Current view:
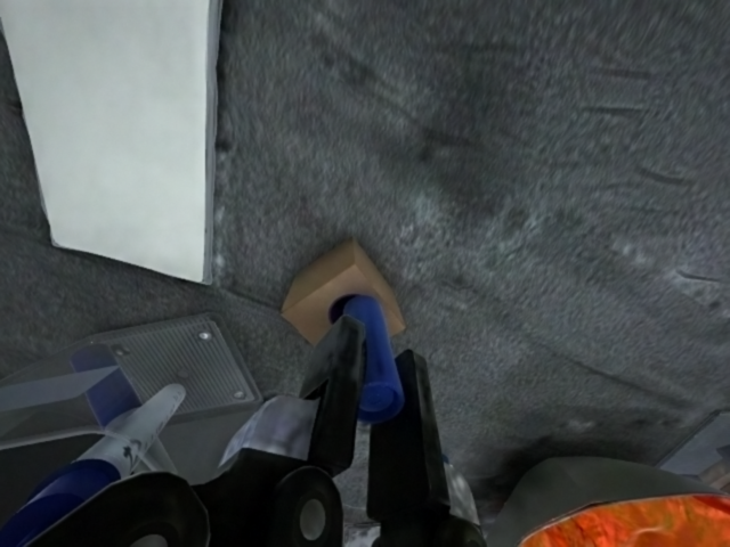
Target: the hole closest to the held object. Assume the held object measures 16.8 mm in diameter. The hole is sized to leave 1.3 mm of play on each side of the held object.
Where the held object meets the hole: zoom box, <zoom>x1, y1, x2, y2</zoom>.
<zoom>270, 230, 480, 440</zoom>
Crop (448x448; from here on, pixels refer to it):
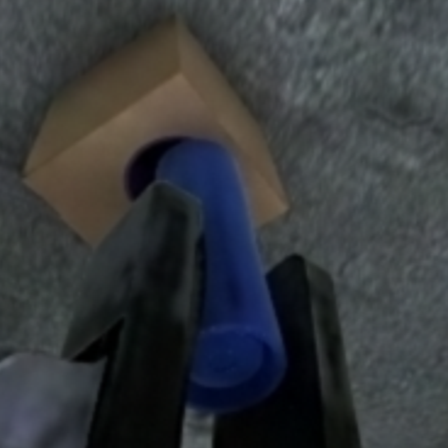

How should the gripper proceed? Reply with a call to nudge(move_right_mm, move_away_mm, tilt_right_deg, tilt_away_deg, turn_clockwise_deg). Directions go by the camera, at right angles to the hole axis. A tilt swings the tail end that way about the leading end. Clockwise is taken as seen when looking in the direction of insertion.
nudge(-4.5, 2.6, -1, 0, 0)
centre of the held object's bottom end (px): (197, 174)
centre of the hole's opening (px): (175, 180)
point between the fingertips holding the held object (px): (214, 267)
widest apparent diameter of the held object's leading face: 83 px
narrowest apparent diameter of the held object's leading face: 69 px
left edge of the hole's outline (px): (128, 184)
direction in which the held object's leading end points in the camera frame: [-0.09, -0.41, 0.91]
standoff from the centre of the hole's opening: 2.5 mm
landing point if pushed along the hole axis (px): (196, 168)
